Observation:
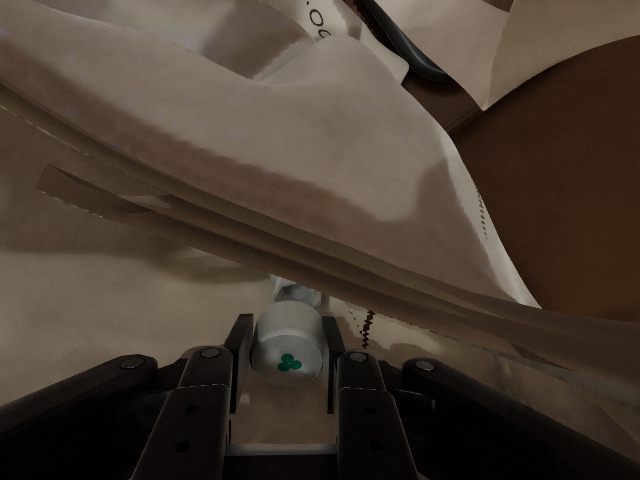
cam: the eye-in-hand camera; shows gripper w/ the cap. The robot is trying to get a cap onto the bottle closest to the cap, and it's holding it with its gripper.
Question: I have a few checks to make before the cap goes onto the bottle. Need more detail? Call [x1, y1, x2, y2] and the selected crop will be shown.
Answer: [200, 240, 340, 380]
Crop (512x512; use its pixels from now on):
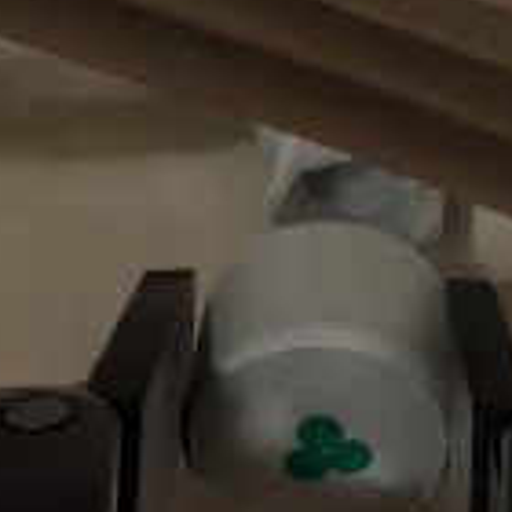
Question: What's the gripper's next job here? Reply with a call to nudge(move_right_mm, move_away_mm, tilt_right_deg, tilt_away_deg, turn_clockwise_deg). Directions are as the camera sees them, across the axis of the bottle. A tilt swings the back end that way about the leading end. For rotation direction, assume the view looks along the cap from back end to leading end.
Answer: nudge(0.6, 0.2, -4, 2, 0)
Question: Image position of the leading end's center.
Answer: x=329, y=322
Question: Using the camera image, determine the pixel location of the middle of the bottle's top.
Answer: x=351, y=223
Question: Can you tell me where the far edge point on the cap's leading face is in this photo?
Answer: x=313, y=413
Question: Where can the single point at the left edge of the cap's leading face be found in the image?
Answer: x=205, y=307
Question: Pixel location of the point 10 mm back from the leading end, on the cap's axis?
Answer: x=324, y=383
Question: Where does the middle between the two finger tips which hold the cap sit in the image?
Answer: x=324, y=354
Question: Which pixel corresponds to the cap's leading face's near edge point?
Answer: x=346, y=222
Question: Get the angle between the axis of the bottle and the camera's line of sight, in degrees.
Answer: 38.8
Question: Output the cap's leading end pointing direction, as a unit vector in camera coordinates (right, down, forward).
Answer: [-0.03, -0.42, 0.90]
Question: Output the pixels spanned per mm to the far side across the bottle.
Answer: 5.8
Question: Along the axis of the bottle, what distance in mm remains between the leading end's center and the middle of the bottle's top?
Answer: 19.3 mm
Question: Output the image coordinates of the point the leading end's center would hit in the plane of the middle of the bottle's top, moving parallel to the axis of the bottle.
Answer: x=347, y=222
